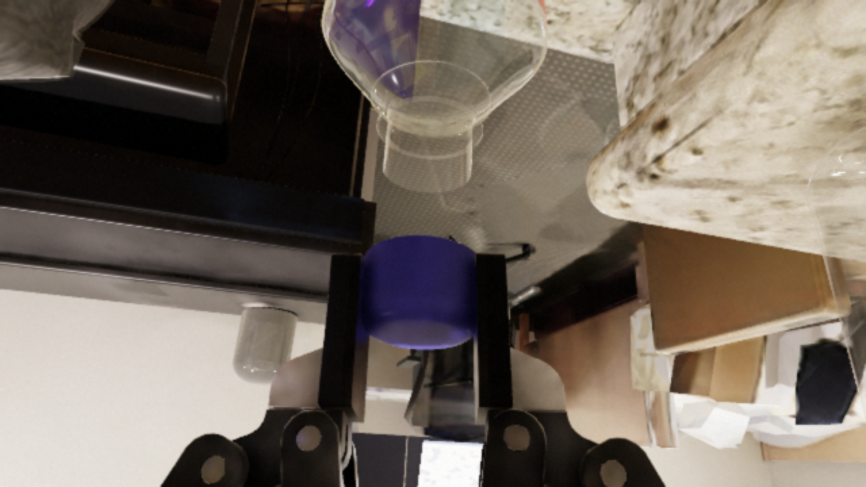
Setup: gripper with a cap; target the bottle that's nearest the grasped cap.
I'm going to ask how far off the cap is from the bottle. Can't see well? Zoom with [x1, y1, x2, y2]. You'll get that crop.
[240, 50, 590, 400]
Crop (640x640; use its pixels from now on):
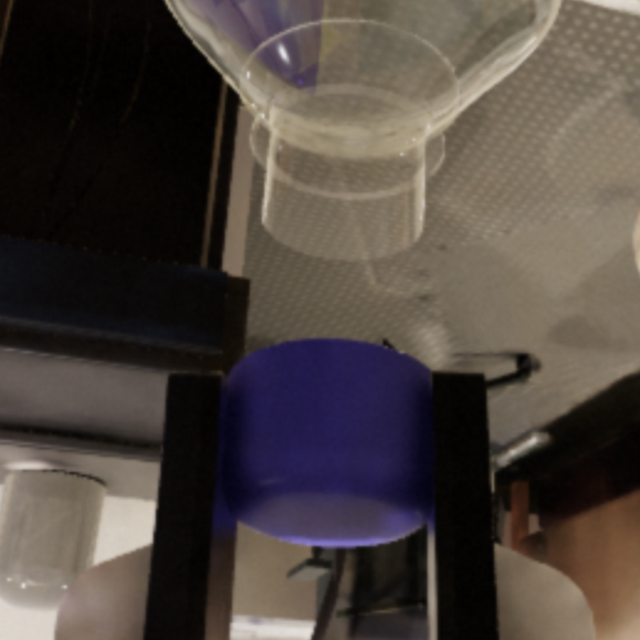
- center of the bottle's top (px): (342, 224)
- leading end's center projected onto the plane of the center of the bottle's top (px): (344, 218)
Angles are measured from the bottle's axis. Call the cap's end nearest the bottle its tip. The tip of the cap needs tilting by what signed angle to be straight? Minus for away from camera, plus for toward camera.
+7.0°
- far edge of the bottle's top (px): (340, 261)
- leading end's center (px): (334, 389)
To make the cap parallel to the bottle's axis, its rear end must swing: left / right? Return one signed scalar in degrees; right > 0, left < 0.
-0.1
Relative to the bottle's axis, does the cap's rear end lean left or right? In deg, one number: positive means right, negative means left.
0.1
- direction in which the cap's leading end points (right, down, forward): [0.04, -0.88, 0.48]
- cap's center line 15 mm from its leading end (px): (329, 485)
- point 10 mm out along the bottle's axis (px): (339, 281)
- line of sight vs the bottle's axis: 61.1°
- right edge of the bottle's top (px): (423, 229)
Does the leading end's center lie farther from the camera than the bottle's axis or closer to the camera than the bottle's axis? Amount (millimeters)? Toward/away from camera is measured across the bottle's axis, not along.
1.9 mm closer
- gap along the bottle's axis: 28.3 mm
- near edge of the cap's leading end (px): (337, 336)
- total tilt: 7.0°
